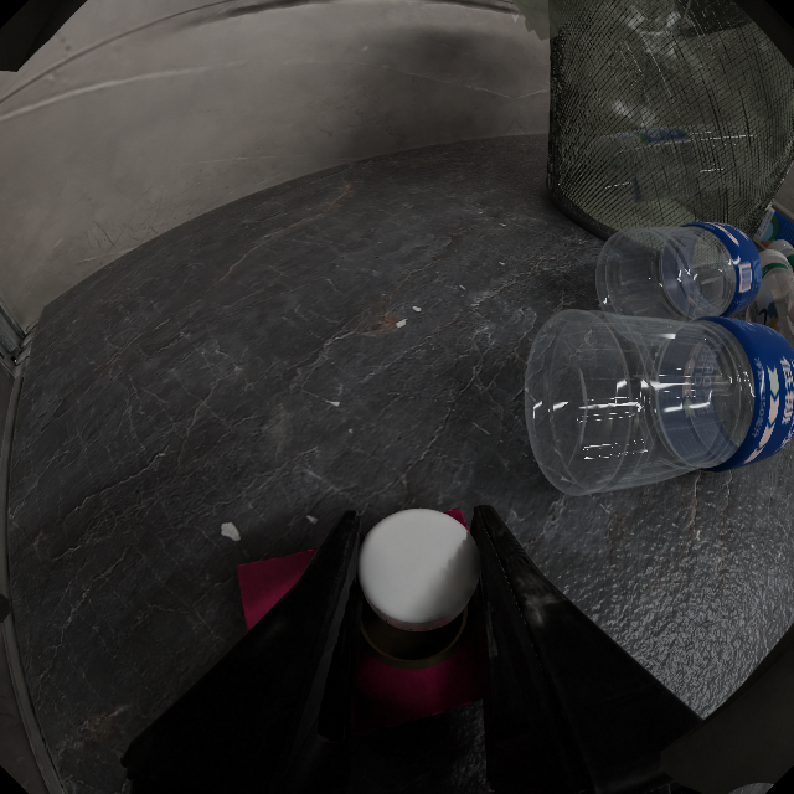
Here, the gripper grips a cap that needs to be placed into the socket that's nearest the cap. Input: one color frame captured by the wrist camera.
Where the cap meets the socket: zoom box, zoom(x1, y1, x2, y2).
zoom(270, 470, 530, 730)
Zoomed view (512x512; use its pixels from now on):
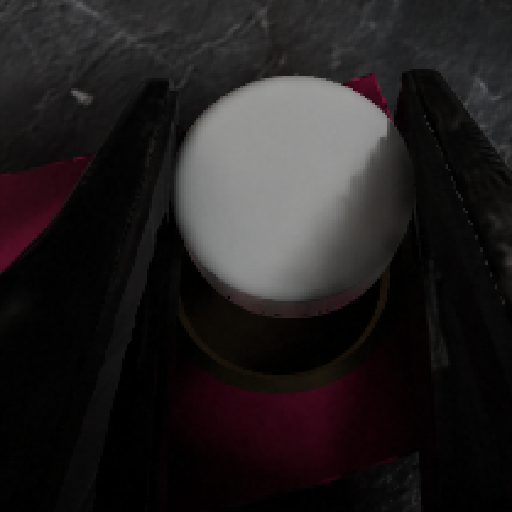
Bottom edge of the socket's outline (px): [280, 379]
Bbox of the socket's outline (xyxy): [169, 172, 388, 378]
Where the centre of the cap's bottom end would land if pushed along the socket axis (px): [291, 221]

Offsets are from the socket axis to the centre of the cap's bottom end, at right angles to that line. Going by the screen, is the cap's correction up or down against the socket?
The correction is down on the screen.

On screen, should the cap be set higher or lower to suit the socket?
lower

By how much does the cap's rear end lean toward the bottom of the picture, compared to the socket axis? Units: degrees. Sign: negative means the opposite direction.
-6

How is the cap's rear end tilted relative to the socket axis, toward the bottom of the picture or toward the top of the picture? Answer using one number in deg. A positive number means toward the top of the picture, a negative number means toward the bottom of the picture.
6

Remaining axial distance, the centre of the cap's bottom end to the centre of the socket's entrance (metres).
Hard to tell when looking along the axis: roughly 0.0010 to 0.0130 m. A side view would help.
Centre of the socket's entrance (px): [279, 274]
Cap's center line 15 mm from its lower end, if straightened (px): [292, 195]
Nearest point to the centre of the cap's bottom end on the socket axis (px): [278, 270]
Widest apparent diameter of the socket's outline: 220 px
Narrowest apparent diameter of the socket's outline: 206 px
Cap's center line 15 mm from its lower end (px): [293, 183]
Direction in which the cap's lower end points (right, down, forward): [0.04, 0.67, 0.74]
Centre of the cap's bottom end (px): [292, 214]

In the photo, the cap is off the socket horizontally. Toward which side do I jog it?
The left side

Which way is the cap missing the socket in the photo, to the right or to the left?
It's missing it to the right.
